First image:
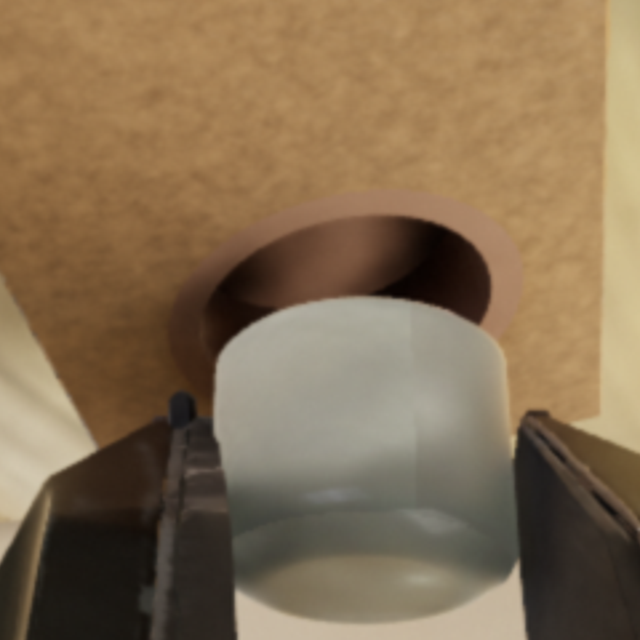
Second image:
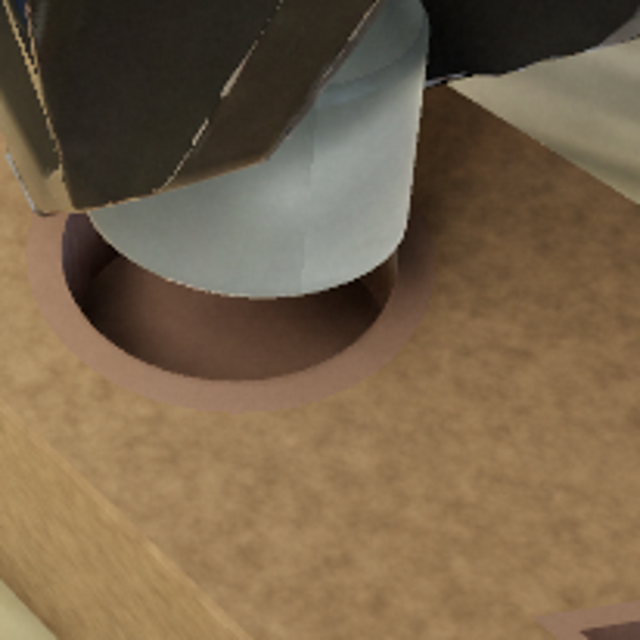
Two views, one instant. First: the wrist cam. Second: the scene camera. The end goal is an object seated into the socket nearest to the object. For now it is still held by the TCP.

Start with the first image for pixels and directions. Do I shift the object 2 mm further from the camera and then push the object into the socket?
No. Tilt the object's back end 11° to the right and 6° nearer to the camera, pivoting on its leading end. Then make that move, and push it straight in.

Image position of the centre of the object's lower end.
(358, 368)

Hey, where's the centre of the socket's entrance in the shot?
(345, 317)

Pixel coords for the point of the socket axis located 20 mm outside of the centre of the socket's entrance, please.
(397, 532)

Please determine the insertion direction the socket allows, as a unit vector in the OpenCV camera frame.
[-0.11, -0.81, 0.58]

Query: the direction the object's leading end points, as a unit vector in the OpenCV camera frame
[0.05, -0.89, 0.46]

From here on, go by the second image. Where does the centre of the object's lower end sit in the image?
(241, 202)

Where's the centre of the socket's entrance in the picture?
(225, 248)

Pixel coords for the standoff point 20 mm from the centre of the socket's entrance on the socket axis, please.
(220, 49)

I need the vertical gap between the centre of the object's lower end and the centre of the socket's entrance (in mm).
6 mm

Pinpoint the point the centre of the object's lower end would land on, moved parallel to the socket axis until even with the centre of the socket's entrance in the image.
(242, 263)

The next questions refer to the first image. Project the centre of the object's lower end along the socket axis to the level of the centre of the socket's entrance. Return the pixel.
(343, 303)

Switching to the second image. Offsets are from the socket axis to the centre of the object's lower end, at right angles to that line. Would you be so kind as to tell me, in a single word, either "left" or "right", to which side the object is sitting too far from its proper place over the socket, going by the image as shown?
right

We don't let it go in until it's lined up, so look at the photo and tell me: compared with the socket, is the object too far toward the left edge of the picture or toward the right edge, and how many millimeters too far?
Toward the right edge, 1 mm

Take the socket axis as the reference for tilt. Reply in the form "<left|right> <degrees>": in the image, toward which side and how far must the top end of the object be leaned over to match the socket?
left 4

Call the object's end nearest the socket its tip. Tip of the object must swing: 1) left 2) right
2
